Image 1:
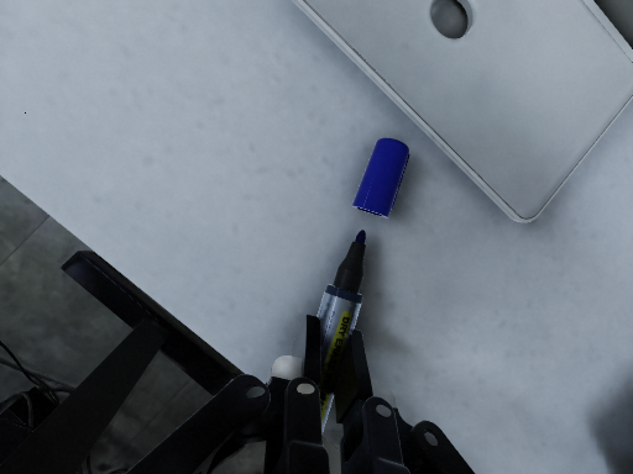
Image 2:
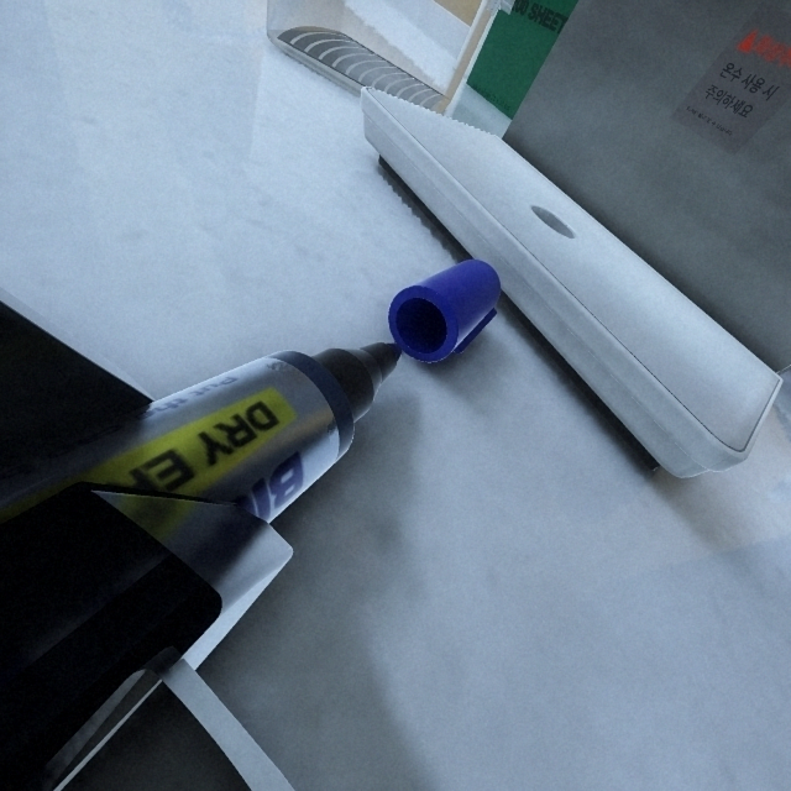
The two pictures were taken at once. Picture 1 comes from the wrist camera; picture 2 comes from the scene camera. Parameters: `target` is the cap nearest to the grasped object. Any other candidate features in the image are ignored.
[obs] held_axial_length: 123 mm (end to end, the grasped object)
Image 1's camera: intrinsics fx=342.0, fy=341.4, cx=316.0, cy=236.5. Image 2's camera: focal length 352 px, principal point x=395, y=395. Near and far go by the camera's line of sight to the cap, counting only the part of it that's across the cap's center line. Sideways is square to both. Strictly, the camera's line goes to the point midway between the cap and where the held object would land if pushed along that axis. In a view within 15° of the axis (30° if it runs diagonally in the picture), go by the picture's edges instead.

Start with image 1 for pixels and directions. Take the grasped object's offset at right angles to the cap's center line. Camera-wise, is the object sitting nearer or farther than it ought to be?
farther
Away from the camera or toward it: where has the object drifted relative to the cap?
Away from it
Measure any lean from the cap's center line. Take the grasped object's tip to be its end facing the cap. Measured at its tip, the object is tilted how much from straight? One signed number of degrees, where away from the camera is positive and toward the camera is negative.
+7°
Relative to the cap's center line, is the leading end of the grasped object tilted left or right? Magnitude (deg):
2° left
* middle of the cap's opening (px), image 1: x=369, y=211
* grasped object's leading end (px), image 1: x=363, y=229
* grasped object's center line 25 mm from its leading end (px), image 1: x=348, y=278
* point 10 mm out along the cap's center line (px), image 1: x=363, y=231
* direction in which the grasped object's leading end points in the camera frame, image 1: [0.30, -0.95, 0.09]
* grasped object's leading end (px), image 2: x=398, y=348
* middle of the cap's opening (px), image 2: x=420, y=326
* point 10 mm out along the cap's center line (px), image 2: x=398, y=342
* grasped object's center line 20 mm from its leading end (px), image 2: x=345, y=382
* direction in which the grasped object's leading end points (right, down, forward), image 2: [0.47, -0.40, 0.78]
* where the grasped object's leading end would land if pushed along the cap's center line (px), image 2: x=418, y=332
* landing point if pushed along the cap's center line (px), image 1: x=369, y=212
